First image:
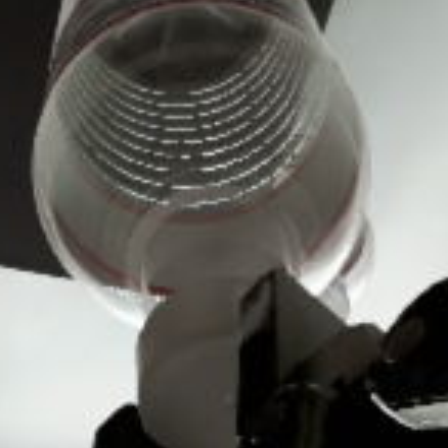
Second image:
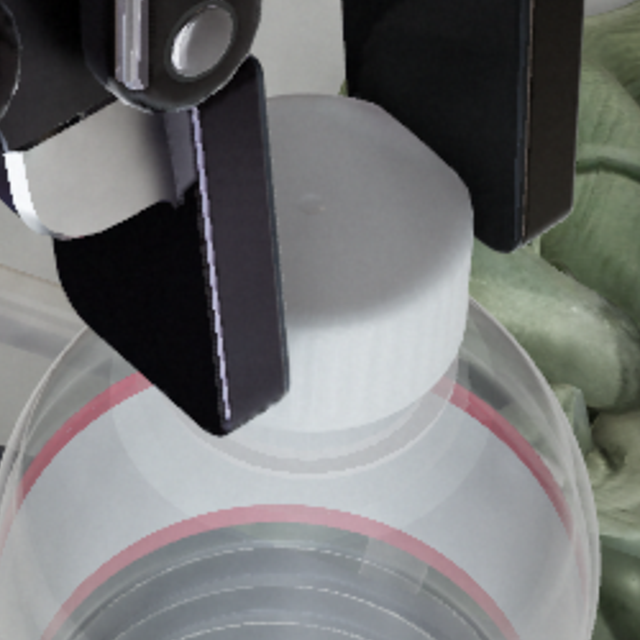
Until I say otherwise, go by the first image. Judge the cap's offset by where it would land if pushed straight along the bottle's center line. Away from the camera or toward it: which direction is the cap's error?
Away from the camera.
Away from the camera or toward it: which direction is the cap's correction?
Toward the camera.
